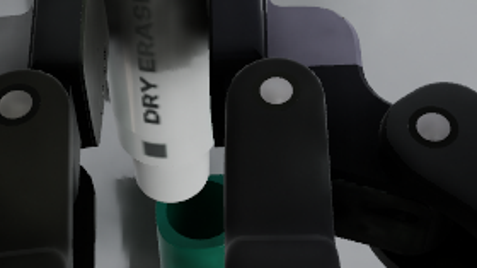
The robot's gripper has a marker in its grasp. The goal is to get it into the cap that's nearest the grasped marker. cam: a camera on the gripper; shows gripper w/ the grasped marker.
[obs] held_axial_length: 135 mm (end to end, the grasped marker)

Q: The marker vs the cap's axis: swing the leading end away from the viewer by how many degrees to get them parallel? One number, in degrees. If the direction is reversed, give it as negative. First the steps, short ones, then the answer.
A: If it were straight, the marker would be seen about 36° from end-on
It's seen about 36° from end-on
Its back end leans 36 - 36 = 0°
So: 0
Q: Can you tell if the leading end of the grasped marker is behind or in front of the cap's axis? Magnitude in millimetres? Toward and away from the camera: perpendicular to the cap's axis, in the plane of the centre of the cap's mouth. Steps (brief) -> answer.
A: Leading end at (172, 174), cap at (201, 209)
Gap along the axis ≈ 23.4 mm
Pushed straight in, it lands at (178, 246)
Its miss has a component of 35.3 px toward the viewer
Scale that way ≈ 4.34 px/mm
Offset = 35.3 / 4.34 = 8.1 mm
So: In front, 8.1 mm
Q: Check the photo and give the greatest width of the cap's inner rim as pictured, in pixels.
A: 72 px
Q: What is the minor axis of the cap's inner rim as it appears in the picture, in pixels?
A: 60 px
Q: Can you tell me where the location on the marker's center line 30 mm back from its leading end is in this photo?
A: (164, 62)
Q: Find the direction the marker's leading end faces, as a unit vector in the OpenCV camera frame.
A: [-0.03, 0.73, 0.68]
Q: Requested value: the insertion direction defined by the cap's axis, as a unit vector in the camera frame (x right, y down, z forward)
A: [-0.03, 0.73, 0.68]
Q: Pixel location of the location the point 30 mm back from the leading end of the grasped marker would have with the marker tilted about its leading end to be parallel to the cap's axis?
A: (164, 62)
